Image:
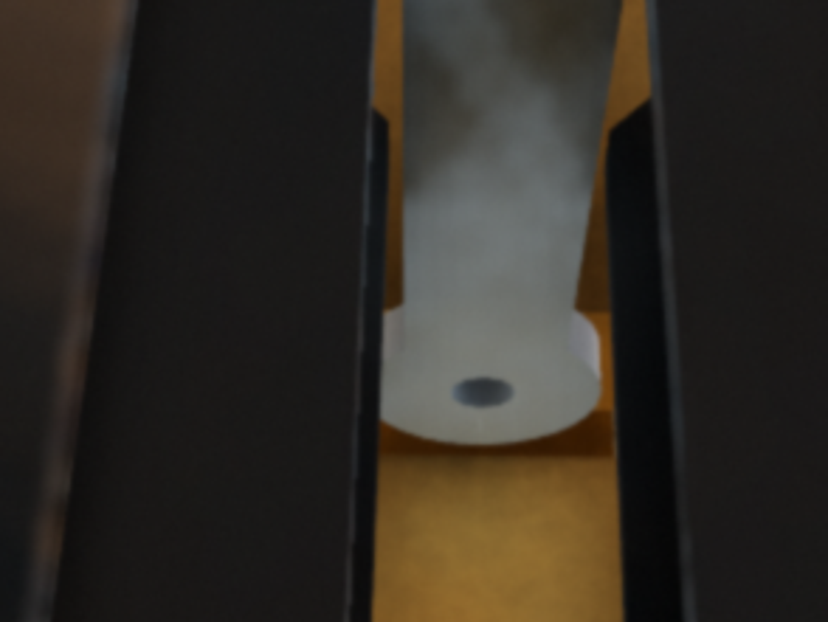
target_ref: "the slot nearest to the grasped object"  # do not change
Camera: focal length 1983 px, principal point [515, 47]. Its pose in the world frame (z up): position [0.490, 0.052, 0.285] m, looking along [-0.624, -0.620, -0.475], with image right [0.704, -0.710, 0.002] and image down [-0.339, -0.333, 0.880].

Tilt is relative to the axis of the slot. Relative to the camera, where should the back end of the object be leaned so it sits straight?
Toward the camera
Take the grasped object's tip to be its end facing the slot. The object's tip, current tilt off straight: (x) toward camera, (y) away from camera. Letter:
x
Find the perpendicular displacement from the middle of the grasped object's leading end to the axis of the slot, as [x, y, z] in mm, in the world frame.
[0.1, -0.1, -2.9]
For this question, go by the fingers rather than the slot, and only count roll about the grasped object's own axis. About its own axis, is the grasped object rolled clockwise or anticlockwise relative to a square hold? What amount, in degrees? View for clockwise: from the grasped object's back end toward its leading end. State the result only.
0.5° anticlockwise
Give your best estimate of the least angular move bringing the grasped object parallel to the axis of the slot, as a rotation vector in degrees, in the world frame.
[6, -6, 1]
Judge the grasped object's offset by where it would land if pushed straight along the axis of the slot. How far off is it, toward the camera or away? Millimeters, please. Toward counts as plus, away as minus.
+2.9 mm
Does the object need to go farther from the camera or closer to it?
Farther from the camera, by 2.9 mm.
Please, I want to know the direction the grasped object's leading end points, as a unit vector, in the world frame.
[-0.74, -0.66, 0.14]
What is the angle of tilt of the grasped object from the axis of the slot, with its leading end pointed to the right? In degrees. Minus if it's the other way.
-0.2
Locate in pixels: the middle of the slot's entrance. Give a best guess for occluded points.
[479, 382]
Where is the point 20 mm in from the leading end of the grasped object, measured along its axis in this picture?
[494, 217]
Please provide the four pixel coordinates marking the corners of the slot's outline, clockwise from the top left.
[321, 309], [637, 313], [642, 457], [314, 453]
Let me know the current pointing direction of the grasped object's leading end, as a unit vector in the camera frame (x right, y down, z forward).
[-0.05, 0.60, 0.80]
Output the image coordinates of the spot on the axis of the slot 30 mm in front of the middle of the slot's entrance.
[495, 136]
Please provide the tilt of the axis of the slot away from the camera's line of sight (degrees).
18.8
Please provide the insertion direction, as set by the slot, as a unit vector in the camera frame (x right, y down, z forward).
[-0.04, 0.48, 0.88]
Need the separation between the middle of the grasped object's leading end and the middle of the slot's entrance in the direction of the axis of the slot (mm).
2.3
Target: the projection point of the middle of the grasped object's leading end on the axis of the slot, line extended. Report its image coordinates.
[480, 368]
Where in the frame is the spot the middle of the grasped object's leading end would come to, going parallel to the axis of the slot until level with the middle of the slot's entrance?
[477, 435]
